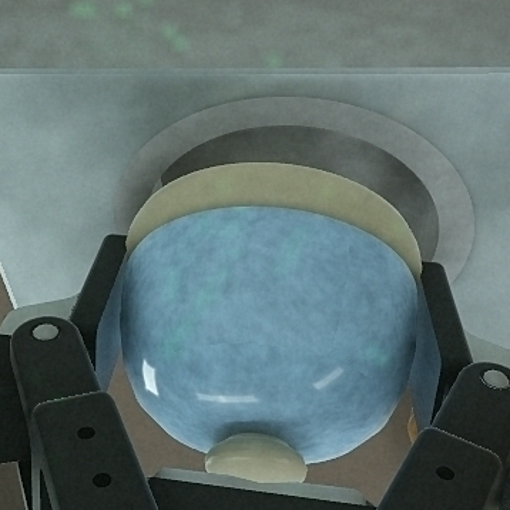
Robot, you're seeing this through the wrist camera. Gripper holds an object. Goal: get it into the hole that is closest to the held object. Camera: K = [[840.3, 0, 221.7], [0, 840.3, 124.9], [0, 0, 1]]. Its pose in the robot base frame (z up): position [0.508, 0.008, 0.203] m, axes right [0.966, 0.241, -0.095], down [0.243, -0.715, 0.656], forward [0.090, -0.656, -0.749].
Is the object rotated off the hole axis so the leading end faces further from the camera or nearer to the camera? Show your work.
If it were straight, the object would be seen about 49° from end-on
It's seen about 56° from end-on
Its tail end leans 56 - 49 = 7° further from the camera, so its leading end points nearer to the camera
So: Nearer
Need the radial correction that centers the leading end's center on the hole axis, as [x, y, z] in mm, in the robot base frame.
[3.7, 0.7, 0.0]
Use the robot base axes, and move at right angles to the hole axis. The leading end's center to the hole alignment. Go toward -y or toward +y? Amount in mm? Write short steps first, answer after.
Move to the right ≈ 3.8 mm, along [0.97, 0.25, 0.00]
Move further from the camera ≈ 0.2 mm, along [0.25, -0.97, 0.00]
y: 3.8 × 0.25 + 0.2 × -0.97 = 0.8 mm
So: +y, 0.8 mm
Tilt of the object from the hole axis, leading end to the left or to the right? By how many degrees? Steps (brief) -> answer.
Leading end at x=272, y=246
50 mm back along its center line: x=255, y=472
If it were straight, that would be at x=258, y=458
The difference has a component of 3.1 px to the left
At about 5.47 px/mm, that's 3.1 / 5.47 = 0.6 mm
Its tail end leans asin(0.6 / 50) = 1° that way, so its leading end points to the right
So: Right, 1°
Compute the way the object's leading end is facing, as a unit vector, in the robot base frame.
[-0.02, 0.12, -0.99]
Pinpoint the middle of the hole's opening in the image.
x=290, y=235
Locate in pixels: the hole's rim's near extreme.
x=297, y=125
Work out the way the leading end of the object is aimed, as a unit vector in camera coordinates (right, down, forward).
[0.10, -0.74, 0.66]
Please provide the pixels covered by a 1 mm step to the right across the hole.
4.4
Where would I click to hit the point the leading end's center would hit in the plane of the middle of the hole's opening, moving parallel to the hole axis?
x=273, y=233
